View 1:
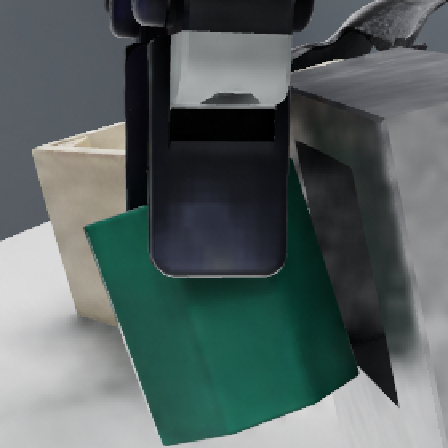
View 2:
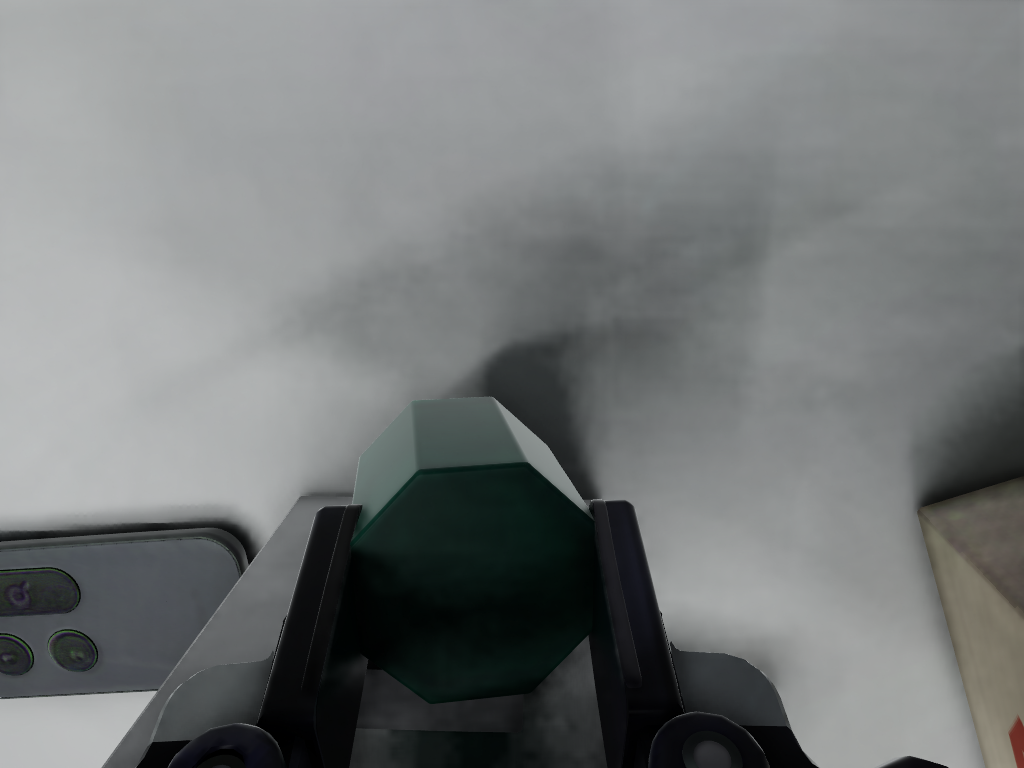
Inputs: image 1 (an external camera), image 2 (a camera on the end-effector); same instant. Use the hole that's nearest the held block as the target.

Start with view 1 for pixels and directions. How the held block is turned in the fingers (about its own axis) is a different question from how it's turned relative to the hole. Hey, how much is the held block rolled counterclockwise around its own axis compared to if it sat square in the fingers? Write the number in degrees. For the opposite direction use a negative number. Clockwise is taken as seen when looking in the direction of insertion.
6.5

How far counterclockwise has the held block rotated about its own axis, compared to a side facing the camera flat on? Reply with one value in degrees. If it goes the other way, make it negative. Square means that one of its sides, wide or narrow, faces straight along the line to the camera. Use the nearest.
-5.2

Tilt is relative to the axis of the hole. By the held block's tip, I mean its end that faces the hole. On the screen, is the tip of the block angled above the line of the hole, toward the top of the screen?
Yes

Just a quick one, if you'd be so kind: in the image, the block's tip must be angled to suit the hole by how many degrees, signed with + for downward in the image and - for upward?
+3.3°

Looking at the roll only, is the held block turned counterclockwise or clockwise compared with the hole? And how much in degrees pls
Counterclockwise, 10.9°

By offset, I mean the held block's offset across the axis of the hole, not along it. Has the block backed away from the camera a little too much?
Yes
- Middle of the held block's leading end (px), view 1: (318, 266)
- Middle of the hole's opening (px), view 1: (344, 266)
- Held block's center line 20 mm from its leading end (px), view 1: (213, 301)
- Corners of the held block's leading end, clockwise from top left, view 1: (275, 161), (294, 156), (363, 375), (340, 365)
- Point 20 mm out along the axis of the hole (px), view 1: (234, 296)
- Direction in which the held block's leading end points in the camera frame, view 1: [0.93, -0.32, 0.18]
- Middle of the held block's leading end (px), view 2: (469, 627)
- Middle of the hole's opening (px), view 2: (418, 642)
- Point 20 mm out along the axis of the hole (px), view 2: (413, 542)
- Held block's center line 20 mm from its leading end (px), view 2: (465, 523)
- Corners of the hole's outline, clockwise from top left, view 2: (343, 577), (529, 580), (521, 733), (271, 725)
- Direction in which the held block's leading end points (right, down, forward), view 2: [0.02, 0.97, 0.25]
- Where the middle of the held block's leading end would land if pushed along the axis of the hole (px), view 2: (470, 640)
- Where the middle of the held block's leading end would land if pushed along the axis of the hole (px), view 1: (332, 262)
